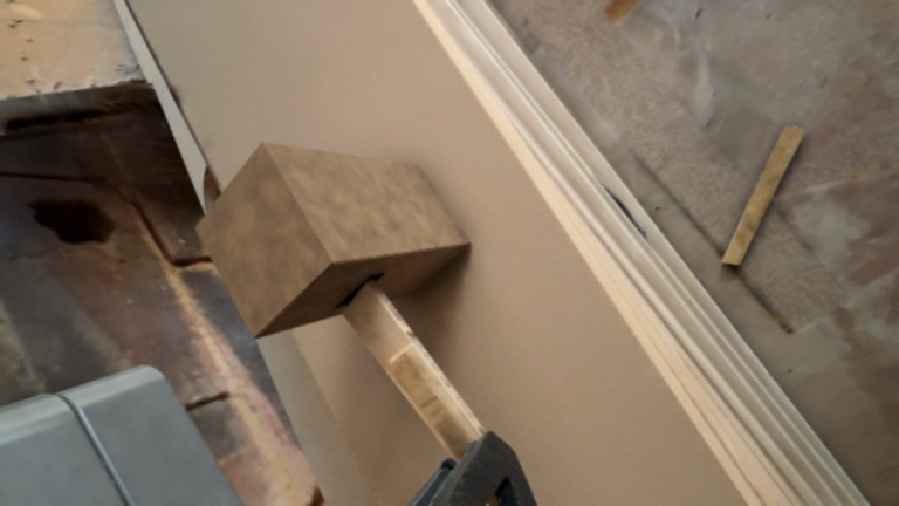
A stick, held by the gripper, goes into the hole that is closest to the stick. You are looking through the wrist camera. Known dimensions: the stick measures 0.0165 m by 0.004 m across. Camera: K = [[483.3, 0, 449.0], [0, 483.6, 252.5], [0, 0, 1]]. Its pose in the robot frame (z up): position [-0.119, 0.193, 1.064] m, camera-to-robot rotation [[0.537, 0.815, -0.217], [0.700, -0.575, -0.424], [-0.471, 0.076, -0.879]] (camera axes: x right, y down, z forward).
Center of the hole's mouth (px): (359, 290)
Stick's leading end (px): (356, 294)
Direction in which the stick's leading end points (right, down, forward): [-0.63, -0.76, 0.15]
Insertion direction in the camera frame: [-0.54, -0.81, 0.22]
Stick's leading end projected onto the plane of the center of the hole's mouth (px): (353, 289)
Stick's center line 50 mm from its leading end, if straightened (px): (435, 427)

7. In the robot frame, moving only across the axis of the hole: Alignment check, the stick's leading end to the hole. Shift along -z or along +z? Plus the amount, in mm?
-z, 5.8 mm

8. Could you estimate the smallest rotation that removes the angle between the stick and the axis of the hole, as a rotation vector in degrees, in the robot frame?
[0, -6, -4]

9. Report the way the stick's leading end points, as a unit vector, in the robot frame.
[-0.99, -0.07, 0.10]

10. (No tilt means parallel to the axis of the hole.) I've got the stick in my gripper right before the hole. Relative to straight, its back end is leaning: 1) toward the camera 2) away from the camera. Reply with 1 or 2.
2

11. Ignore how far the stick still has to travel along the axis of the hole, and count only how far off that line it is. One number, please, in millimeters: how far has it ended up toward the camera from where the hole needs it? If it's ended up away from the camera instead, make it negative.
+6.1 mm

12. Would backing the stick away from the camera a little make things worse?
No

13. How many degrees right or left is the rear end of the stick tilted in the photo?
7° right.

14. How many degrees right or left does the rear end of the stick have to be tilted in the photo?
7° left.
